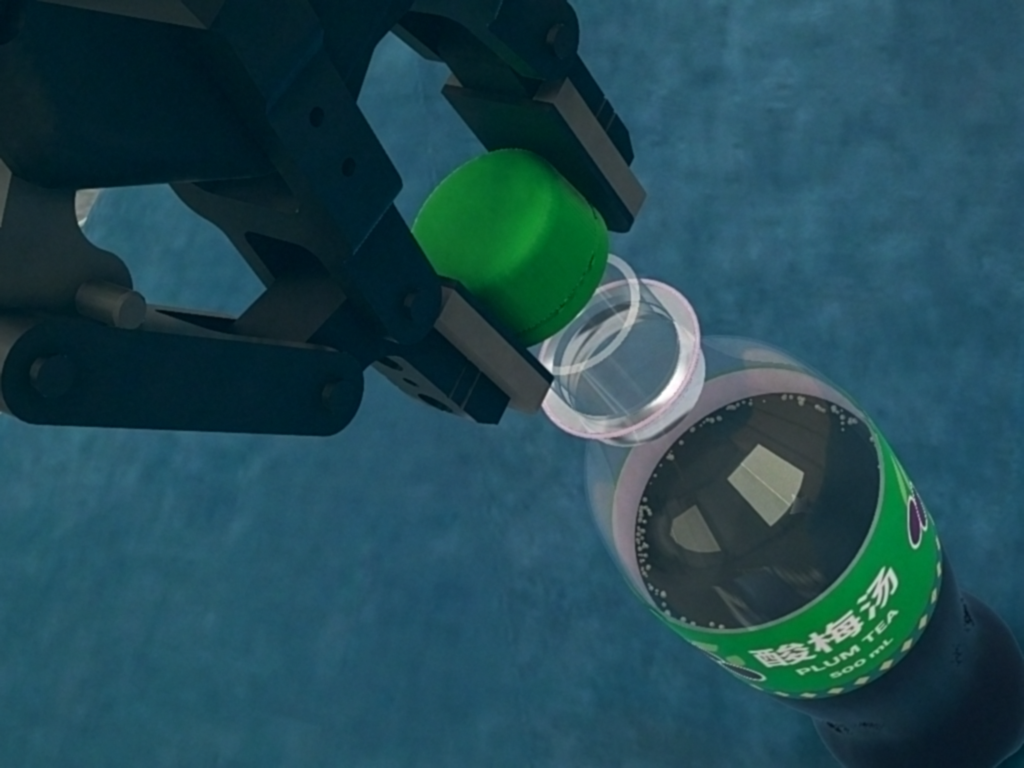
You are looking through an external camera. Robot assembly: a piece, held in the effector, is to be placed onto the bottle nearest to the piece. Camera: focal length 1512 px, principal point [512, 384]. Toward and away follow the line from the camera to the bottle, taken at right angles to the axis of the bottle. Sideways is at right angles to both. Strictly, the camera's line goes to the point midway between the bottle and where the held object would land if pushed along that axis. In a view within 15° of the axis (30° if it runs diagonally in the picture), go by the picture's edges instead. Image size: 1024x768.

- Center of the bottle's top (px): [574, 311]
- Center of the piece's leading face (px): [531, 273]
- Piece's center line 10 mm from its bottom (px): [499, 242]
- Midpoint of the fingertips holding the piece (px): [533, 277]
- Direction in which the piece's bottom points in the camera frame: [0.54, 0.46, 0.70]
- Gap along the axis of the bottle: 12 mm
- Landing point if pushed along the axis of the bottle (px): [564, 309]
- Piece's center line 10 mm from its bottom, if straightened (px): [503, 242]
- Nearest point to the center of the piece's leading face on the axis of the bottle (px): [542, 276]
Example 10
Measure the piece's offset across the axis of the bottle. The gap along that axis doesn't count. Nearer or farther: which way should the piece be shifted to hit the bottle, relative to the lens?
Nearer
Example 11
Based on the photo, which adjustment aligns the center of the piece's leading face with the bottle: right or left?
Right
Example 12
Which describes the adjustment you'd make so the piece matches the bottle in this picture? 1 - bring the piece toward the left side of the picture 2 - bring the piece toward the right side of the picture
2
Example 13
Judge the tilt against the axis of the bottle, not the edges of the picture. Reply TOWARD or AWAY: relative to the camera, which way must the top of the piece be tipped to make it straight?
TOWARD
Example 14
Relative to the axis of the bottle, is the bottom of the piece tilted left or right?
Right
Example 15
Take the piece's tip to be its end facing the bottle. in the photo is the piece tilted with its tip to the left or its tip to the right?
right
